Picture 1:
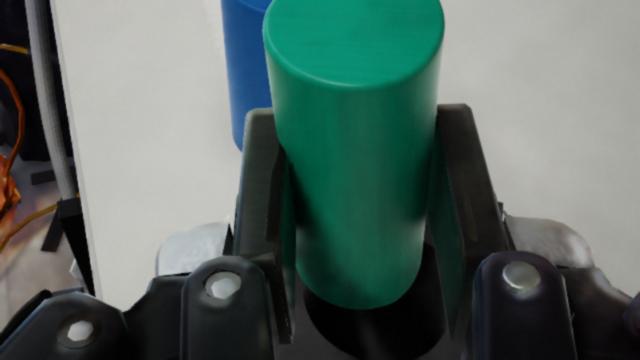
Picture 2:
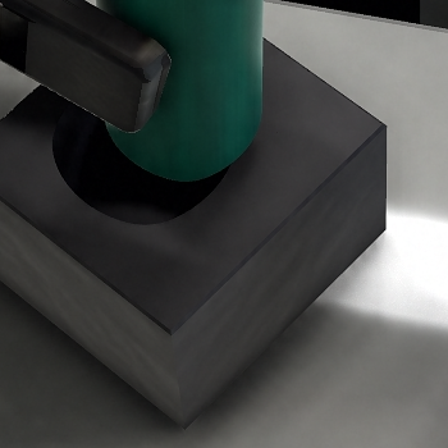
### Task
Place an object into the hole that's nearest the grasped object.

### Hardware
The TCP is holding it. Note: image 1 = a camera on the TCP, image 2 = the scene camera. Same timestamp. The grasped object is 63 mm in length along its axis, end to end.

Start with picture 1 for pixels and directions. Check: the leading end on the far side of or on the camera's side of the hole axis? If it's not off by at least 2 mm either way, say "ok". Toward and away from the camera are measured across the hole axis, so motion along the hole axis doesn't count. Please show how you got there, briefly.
Picture 1: leading end at (359, 253), hole at (380, 290)
Picture 2: leading end at (183, 118), hole at (145, 144)
Let g be the gap along the axis, d the offset away from picture 1's camera, and s the offset to the right in picture 1
s ≈ -5.6 mm
In picture 1 it looks 6.9 mm out along the axis: 0.51 g + 0.86 d + 0.03 s = 6.9
In picture 2 it looks 3.5 mm out along the axis: 0.55 g - 0.63 d - 0.55 s = 3.5
Solving: g = 6.1 mm, d = 4.6 mm
So: Far side
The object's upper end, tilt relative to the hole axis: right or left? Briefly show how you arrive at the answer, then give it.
Leading end at (359, 253)
50 mm back along its center line: (355, 82)
If it were straight, that would be at (380, 84)
The difference has a component of 24.8 px left
At about 6.19 px/mm, that's 24.8 / 6.19 = 4.0 mm
Its upper end leans asin(4.0 / 50) = 5° that way, so its leading end points right
So: Left
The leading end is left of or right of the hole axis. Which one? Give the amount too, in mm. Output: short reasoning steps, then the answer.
Leading end at (359, 253), hole at (380, 290)
Gap along the axis ≈ 6.0 mm
Pushed straight in, it lands at (357, 268)
Its miss has a component of 26.2 px left
Scale that way ≈ 4.63 px/mm
Offset = 26.2 / 4.63 = 5.7 mm
So: 5.7 mm left
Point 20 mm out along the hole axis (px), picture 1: (389, 238)
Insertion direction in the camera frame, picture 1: [-0.03, 0.62, 0.78]
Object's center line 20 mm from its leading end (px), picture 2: (181, 48)
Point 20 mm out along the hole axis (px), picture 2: (136, 81)
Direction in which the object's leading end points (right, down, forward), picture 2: [0.02, 0.55, 0.83]
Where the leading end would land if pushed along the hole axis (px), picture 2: (185, 137)
